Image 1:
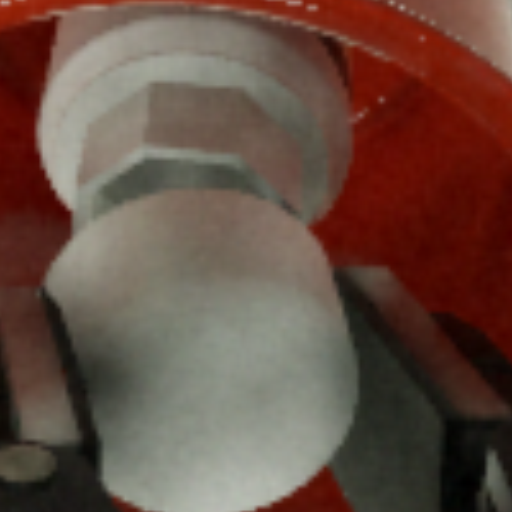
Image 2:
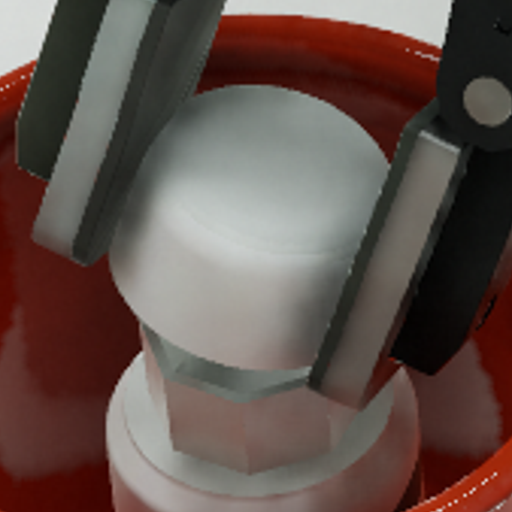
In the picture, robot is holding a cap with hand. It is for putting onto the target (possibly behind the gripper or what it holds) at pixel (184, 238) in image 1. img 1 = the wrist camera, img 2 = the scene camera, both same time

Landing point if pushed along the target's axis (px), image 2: (253, 331)
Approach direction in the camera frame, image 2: [0.03, 0.72, 0.69]
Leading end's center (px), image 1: (184, 315)
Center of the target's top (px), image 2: (253, 321)
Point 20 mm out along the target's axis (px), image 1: (171, 367)
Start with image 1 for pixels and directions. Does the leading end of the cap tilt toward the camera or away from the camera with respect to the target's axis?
Away
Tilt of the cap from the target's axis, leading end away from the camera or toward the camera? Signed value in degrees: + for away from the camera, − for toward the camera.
6.7
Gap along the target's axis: 10.8 mm
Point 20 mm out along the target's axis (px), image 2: (240, 198)
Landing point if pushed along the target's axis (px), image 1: (190, 248)
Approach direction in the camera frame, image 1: [0.19, -0.56, 0.81]
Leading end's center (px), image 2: (246, 265)
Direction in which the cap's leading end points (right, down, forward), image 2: [-0.24, 0.70, 0.68]
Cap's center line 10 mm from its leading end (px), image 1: (203, 376)
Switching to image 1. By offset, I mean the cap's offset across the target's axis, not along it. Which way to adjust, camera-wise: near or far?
Near.
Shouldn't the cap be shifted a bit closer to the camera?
Yes
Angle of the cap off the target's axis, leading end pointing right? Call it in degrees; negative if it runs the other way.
-14.2
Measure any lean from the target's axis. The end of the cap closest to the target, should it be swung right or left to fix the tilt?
It should be swung right.
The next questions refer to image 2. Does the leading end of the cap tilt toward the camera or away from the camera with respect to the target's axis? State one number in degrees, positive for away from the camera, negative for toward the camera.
2.1
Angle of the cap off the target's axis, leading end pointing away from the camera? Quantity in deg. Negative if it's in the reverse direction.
2.1
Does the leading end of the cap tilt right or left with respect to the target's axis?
Left
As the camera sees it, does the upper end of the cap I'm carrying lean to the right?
Yes
